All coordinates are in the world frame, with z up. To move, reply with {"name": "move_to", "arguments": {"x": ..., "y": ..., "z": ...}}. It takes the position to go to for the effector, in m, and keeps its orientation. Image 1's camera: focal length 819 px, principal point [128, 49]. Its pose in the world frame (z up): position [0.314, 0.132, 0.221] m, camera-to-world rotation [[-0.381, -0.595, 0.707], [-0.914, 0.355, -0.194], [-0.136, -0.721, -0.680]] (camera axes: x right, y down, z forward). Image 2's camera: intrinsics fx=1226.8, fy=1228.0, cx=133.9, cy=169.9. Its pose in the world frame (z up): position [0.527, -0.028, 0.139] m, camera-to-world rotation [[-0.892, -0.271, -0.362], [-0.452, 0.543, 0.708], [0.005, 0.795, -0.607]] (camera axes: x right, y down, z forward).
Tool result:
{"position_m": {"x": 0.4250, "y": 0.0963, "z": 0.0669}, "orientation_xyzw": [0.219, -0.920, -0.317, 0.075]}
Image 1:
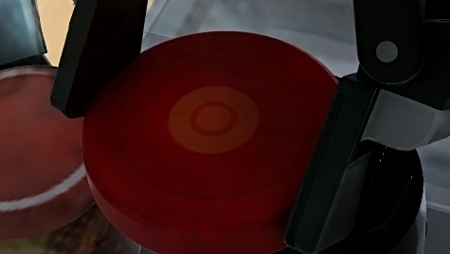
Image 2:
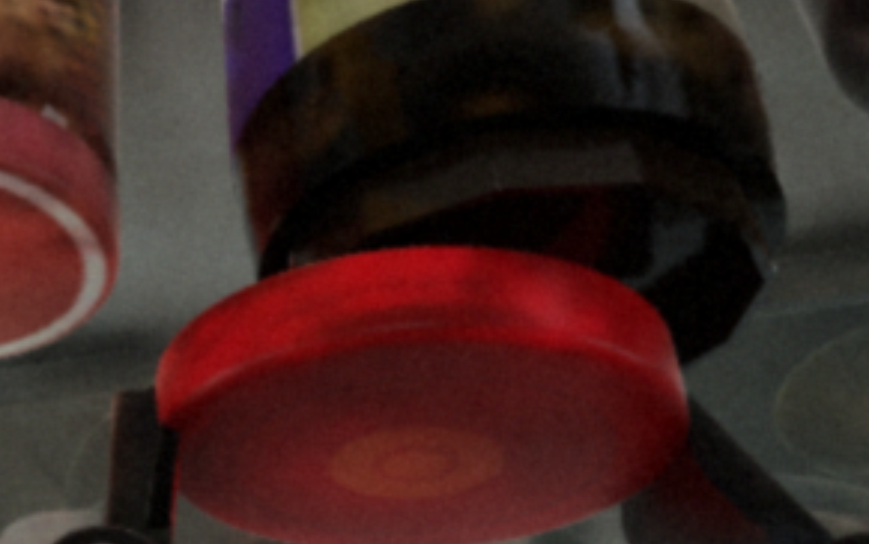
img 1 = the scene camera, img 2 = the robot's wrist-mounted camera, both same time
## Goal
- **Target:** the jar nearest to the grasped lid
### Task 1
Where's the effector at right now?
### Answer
{"x": 0.4250, "y": 0.0963, "z": 0.0669}
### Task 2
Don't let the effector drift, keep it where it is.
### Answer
{"name": "move_to", "arguments": {"x": 0.4250, "y": 0.0963, "z": 0.0669}}
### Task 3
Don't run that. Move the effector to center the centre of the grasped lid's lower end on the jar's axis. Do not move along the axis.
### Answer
{"name": "move_to", "arguments": {"x": 0.4186, "y": 0.0808, "z": 0.0669}}
